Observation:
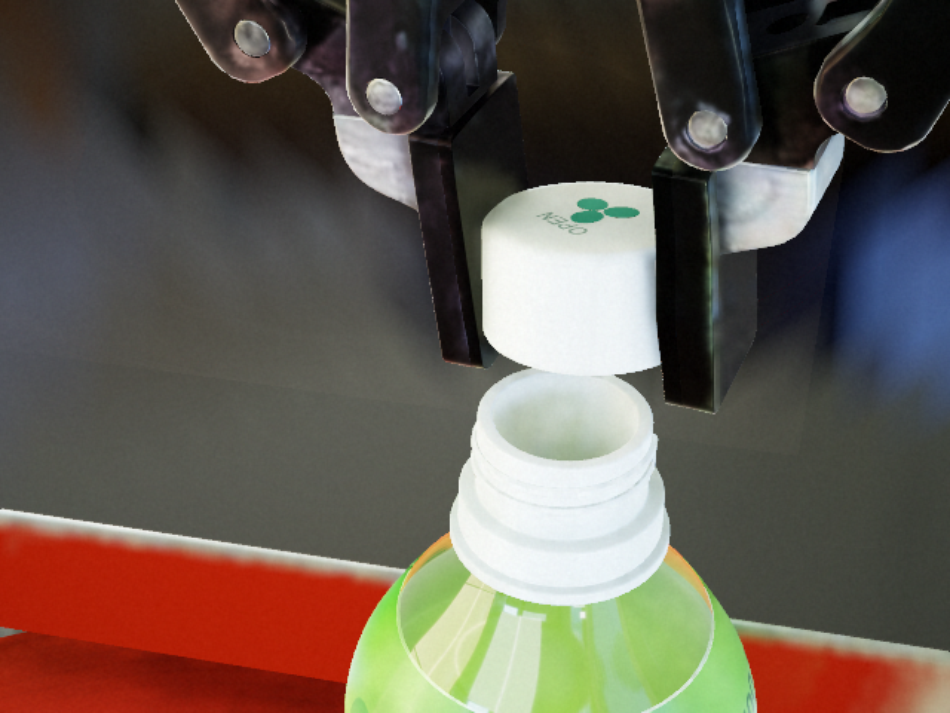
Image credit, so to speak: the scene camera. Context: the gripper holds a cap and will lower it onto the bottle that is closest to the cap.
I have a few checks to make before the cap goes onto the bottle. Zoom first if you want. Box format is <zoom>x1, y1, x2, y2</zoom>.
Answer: <zoom>340, 160, 760, 580</zoom>
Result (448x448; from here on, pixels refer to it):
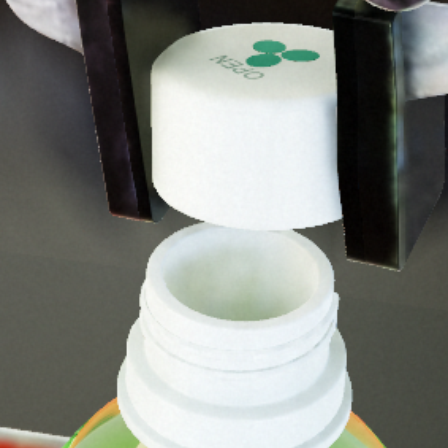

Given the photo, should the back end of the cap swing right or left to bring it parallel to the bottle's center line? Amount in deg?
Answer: 2° right

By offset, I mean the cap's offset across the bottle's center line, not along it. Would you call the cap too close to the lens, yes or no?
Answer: No

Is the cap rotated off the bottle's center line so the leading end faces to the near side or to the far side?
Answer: near side

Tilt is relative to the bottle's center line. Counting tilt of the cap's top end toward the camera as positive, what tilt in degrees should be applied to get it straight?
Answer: 9°
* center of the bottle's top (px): (240, 271)
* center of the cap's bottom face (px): (266, 183)
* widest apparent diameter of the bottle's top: 188 px
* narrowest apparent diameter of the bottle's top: 113 px
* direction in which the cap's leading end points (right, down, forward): [0.02, 0.90, 0.43]
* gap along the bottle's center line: 10.9 mm
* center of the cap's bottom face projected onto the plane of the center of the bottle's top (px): (262, 250)
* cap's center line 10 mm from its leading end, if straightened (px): (270, 118)
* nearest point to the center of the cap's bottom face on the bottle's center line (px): (243, 204)
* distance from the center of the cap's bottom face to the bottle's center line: 5.7 mm
